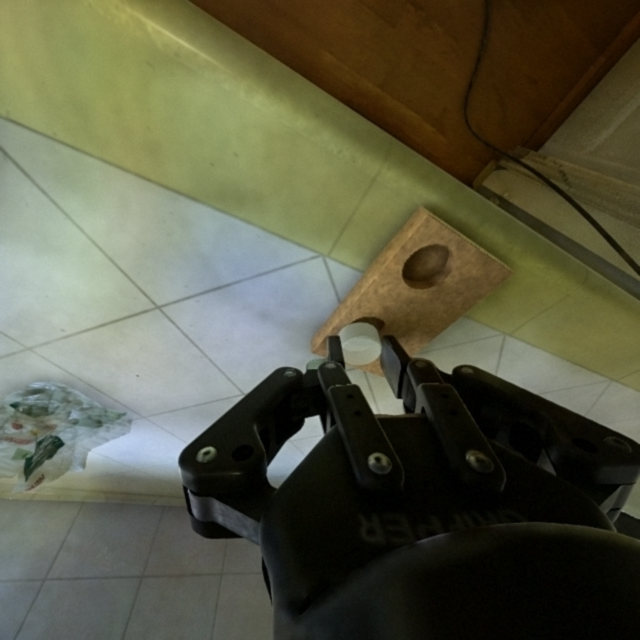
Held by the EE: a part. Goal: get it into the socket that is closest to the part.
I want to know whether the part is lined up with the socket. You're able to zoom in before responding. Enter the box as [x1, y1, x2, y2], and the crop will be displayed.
[290, 280, 410, 400]
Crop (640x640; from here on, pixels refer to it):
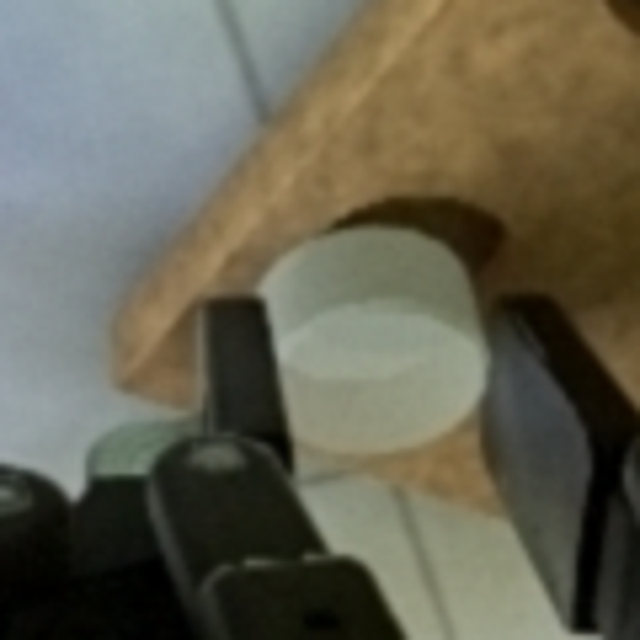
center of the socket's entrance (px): (405, 279)
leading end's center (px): (361, 307)
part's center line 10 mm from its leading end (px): (373, 368)
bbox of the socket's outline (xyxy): [292, 196, 519, 354]
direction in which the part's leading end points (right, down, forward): [-0.03, -0.66, 0.75]
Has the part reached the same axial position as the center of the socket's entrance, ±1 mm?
yes
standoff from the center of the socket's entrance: 0.7 mm
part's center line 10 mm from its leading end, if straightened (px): (373, 369)
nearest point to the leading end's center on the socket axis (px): (406, 283)
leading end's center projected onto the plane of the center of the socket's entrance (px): (360, 303)
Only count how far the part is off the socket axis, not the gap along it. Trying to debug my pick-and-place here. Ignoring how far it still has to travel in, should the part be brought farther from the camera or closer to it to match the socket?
Closer
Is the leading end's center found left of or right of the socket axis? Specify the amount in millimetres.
left, 5.9 mm
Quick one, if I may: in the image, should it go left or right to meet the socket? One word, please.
right
